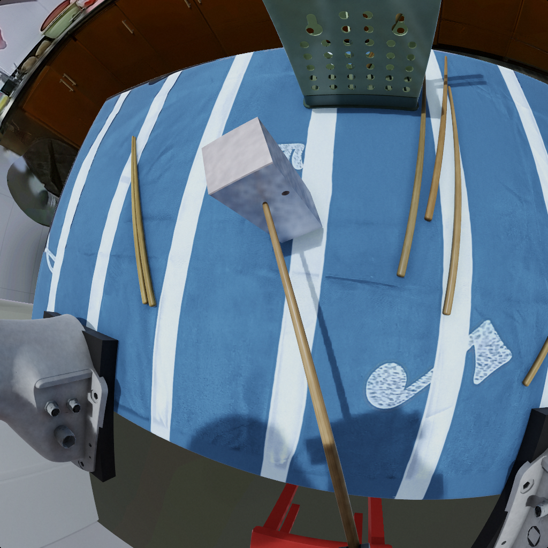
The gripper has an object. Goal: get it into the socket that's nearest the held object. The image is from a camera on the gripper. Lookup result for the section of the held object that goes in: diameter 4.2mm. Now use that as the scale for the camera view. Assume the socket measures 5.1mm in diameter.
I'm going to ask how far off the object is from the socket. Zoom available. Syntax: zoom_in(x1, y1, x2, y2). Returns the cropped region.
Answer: zoom_in(210, 170, 310, 270)
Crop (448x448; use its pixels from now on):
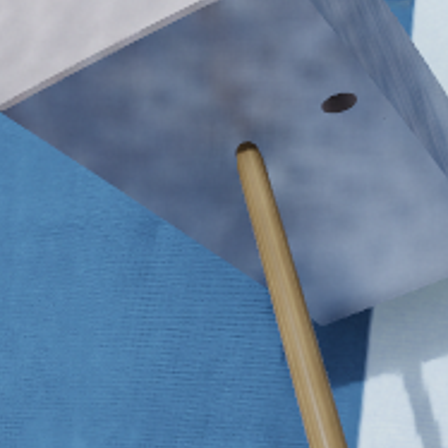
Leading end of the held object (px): (245, 145)
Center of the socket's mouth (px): (339, 103)
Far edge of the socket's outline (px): (341, 112)
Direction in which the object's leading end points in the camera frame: [-0.24, -0.93, 0.27]
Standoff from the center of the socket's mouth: 1.8 mm
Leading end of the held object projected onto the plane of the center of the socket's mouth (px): (242, 135)
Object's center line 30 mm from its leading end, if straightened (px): (298, 339)
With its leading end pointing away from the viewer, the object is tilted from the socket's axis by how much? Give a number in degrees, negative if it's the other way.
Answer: 1
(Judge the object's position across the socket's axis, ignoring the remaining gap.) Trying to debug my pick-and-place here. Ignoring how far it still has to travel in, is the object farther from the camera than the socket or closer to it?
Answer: Farther
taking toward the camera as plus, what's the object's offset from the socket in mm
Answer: -1.0 mm
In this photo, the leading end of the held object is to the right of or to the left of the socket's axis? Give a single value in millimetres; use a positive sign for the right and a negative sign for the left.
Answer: -14.2
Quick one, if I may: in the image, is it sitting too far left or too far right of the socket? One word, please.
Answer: left
